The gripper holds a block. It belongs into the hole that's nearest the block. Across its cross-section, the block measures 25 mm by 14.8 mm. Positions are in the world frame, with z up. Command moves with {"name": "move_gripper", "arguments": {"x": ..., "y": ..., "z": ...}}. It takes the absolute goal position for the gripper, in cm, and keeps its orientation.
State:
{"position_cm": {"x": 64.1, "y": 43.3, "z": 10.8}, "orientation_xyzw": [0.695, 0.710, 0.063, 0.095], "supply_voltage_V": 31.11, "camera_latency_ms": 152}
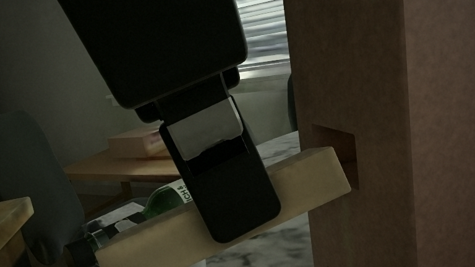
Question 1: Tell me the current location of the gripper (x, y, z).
{"x": 64.1, "y": 43.3, "z": 10.8}
